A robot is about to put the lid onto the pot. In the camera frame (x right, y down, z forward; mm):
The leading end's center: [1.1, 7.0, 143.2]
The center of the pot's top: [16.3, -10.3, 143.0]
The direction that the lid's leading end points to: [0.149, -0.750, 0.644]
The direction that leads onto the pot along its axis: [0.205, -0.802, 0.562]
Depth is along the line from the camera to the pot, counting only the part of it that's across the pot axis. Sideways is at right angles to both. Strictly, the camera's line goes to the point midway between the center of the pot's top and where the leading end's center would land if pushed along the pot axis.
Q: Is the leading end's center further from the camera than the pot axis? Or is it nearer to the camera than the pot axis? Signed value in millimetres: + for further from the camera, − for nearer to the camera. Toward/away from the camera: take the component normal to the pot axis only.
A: 10.9

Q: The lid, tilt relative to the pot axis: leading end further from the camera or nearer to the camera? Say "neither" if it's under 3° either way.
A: Further

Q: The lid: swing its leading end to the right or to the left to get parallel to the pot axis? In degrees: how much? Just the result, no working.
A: 2.7° right

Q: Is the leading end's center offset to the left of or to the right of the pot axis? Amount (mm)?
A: 11.3 mm left
